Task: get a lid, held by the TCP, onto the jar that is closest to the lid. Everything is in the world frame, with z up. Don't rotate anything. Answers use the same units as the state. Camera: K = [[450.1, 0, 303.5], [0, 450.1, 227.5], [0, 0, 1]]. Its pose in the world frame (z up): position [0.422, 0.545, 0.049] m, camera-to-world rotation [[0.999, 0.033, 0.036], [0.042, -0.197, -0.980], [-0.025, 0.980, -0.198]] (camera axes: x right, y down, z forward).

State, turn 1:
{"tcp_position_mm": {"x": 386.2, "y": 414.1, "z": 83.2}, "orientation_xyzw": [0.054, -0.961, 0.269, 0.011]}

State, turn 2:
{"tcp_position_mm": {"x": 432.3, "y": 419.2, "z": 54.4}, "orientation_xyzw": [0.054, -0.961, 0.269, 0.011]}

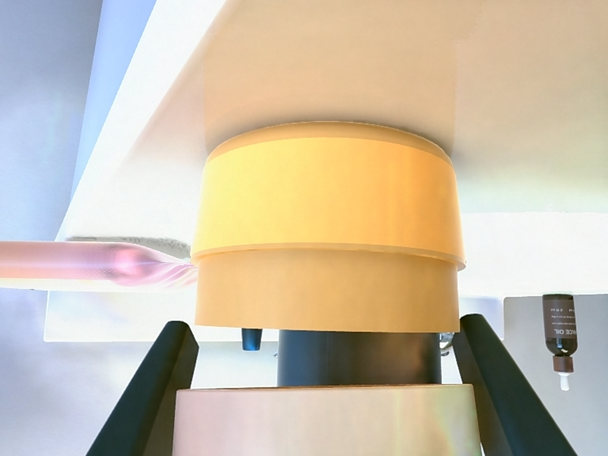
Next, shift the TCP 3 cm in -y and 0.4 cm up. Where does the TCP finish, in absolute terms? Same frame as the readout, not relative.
{"x": 432.3, "y": 389.2, "z": 58.4}
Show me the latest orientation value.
[0.054, -0.961, 0.269, 0.011]
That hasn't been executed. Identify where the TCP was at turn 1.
{"x": 386.2, "y": 414.1, "z": 83.2}
